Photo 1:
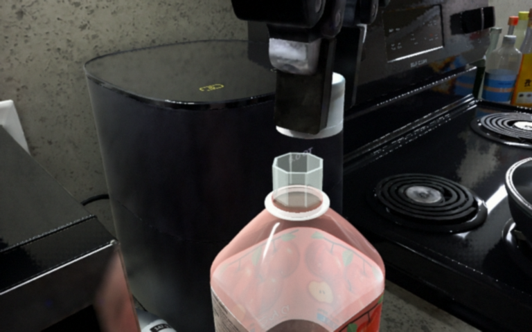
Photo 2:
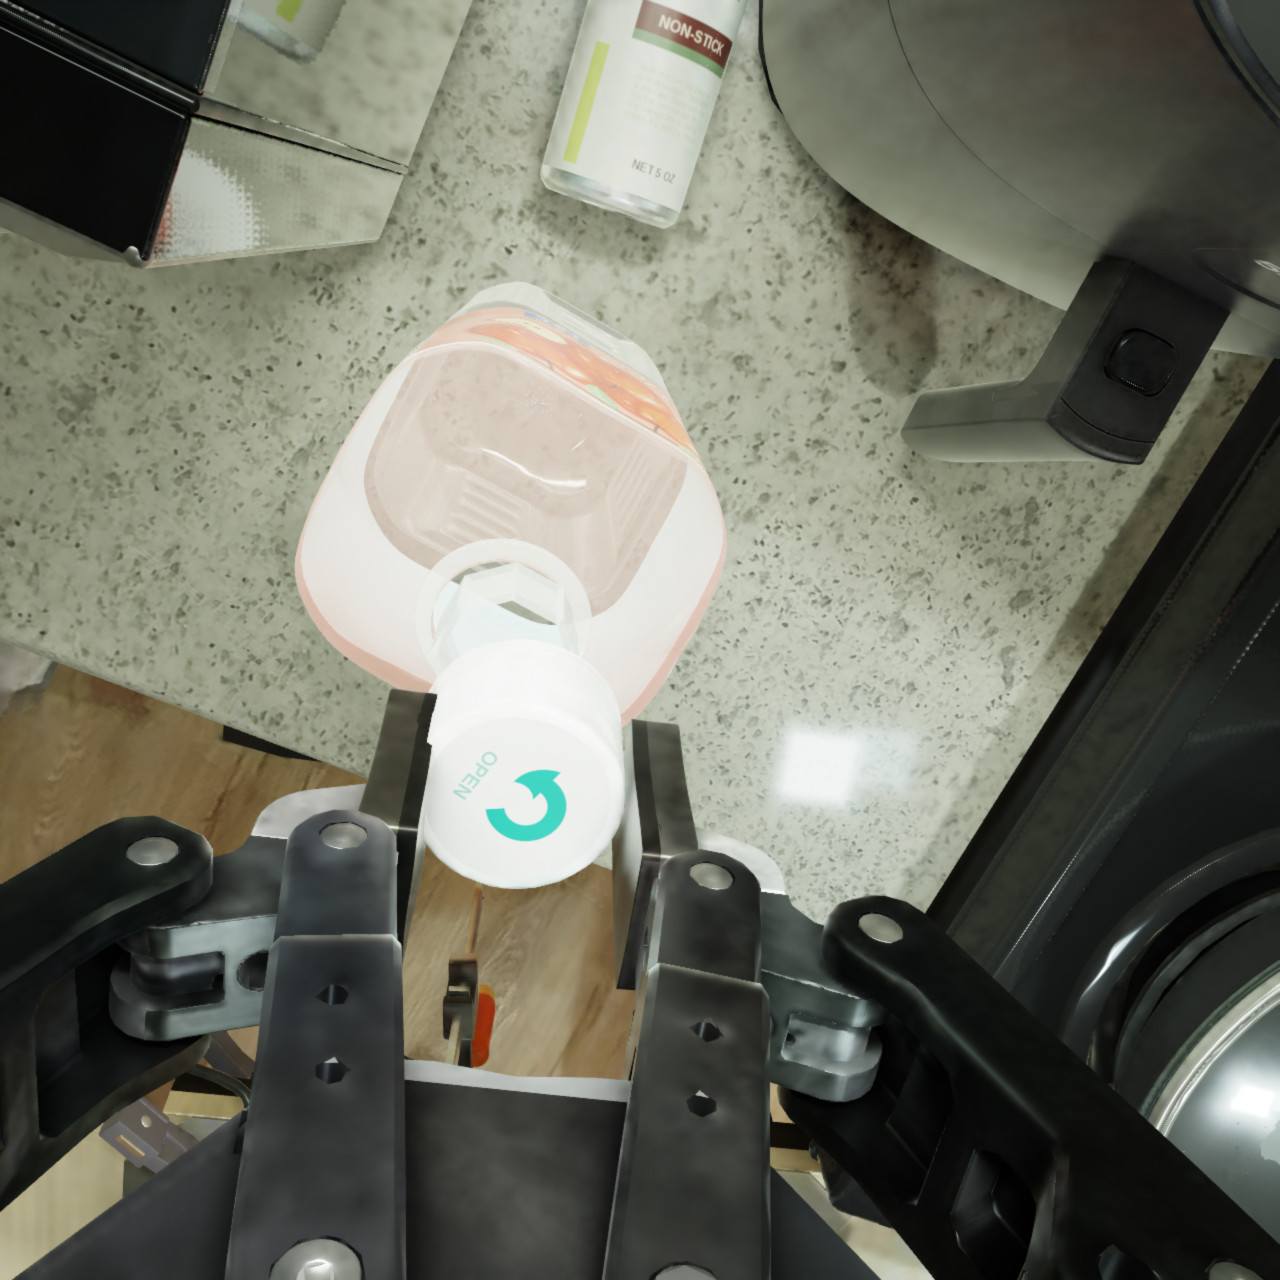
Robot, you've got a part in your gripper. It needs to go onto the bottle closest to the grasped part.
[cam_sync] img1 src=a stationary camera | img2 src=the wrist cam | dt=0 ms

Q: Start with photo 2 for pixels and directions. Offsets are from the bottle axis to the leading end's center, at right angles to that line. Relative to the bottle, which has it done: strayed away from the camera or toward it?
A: away

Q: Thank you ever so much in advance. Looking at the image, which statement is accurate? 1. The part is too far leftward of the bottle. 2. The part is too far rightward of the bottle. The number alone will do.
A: 2
